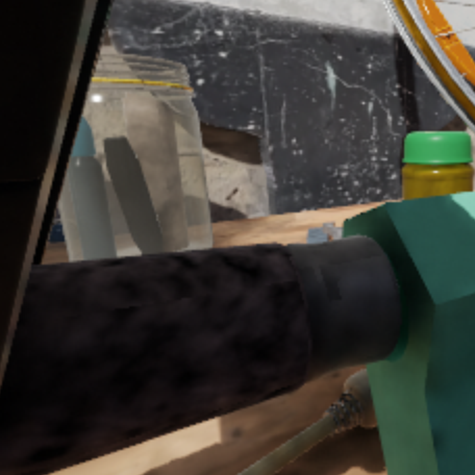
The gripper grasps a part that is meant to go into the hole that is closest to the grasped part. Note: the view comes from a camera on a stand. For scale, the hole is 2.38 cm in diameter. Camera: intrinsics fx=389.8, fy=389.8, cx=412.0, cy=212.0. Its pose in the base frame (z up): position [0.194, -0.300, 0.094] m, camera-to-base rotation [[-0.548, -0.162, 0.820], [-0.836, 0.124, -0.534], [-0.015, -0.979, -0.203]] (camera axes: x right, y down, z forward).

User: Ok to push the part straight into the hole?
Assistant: Not yet. Tilt the part's tail end 2.1° down in the image and 3.9° farther from the camera, pivoting on its leading end. Shift the part 1 mm down in the image and 6 mm farther from the camera. Then push it straight in.
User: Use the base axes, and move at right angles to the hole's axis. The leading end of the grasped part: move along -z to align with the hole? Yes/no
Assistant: yes
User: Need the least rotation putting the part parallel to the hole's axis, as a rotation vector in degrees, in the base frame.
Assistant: [-4, 0, -3]
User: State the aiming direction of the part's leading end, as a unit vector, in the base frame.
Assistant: [0.04, -1.00, -0.06]
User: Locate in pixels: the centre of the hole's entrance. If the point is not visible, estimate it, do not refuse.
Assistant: (377,301)
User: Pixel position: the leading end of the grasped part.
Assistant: (371,295)
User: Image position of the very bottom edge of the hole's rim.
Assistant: (392,361)
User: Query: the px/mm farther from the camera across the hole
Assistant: 2.1
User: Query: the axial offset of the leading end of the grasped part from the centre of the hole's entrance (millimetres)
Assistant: 4
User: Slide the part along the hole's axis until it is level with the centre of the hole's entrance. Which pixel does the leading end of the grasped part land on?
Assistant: (388,291)
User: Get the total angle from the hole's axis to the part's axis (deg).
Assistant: 4.5
